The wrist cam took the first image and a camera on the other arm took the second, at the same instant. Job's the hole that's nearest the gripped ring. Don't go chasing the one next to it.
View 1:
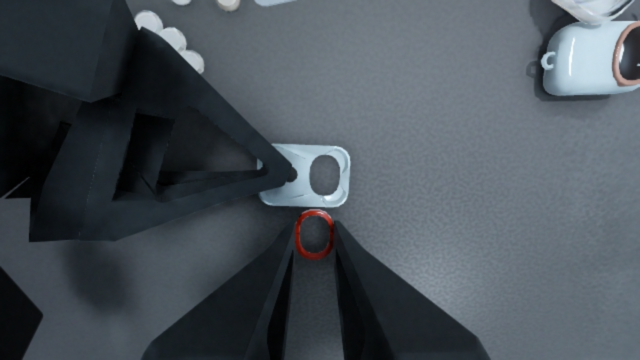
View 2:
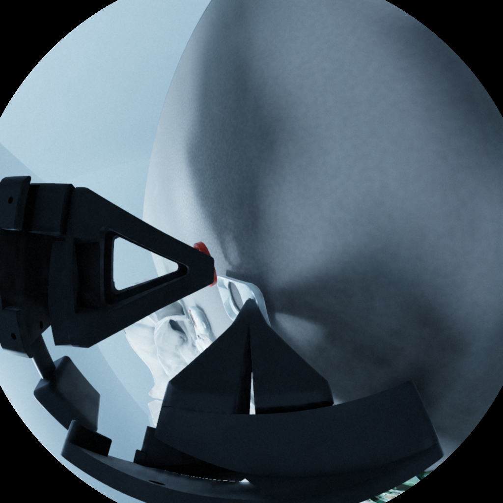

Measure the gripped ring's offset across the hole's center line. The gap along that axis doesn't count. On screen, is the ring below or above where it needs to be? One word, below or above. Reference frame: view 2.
above
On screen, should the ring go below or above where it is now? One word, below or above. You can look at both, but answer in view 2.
below
